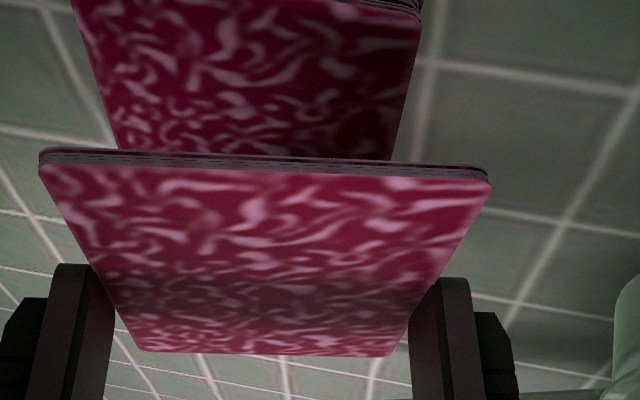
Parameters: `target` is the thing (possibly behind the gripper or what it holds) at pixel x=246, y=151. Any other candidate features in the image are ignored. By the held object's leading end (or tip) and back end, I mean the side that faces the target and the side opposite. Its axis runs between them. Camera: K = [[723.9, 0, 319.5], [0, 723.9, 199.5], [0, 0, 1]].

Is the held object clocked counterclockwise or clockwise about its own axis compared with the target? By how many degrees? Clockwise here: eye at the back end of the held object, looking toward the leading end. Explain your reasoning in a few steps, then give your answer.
Across its leading end, its midline runs from (102, 273) to (422, 284)
Matched to the target, that would run from (103, 275) to (423, 282)
So it's rolled about 2° clockwise
=> Clockwise, 2°

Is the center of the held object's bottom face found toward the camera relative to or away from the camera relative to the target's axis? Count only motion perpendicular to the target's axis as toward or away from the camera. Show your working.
Leading end at (264, 278), target at (246, 151)
Gap along the axis ≈ 27.4 mm
Pushed straight on, it lands at (296, 154)
Its miss has a component of 10.3 px toward the camera
Scale that way ≈ 2.77 px/mm
Offset = 10.3 / 2.77 = 3.7 mm
=> Toward

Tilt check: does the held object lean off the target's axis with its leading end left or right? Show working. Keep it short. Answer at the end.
Leading end at (264, 278)
10 mm back along its center line: (262, 333)
If it were straight, that would be at (251, 331)
The difference has a component of 11.5 px right
At about 5.84 px/mm, that's 11.5 / 5.84 = 2.0 mm
Its back end leans asin(2.0 / 10) = 12° that way, so its leading end points left
=> Left

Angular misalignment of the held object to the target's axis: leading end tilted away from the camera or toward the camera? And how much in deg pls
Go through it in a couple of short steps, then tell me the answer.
Leading end at (264, 278)
10 mm back along its center line: (262, 333)
If it were straight, that would be at (251, 331)
The difference has a component of 0.8 px away from the camera
At about 2.01 px/mm, that's 0.8 / 2.01 = 0.4 mm
Its back end leans asin(0.4 / 10) = 2° that way, so its leading end points toward the camera
=> Toward, 2°
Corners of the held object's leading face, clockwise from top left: (32, 142), (494, 163), (384, 348), (138, 342)
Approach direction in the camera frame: [0.19, -0.84, 0.51]
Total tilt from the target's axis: 12°
